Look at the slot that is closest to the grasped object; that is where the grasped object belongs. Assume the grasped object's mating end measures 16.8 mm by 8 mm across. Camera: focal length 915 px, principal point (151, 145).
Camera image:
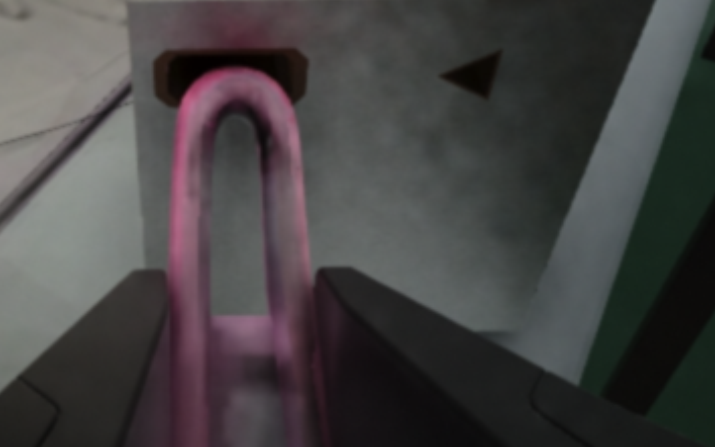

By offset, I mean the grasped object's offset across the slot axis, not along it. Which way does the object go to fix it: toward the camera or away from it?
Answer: Away from the camera, 1.7 mm.
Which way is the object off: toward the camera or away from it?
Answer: Toward the camera, 1.7 mm.
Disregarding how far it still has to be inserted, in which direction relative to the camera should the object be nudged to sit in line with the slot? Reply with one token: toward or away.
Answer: away
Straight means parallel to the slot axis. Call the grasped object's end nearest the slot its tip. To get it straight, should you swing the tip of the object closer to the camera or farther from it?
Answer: farther
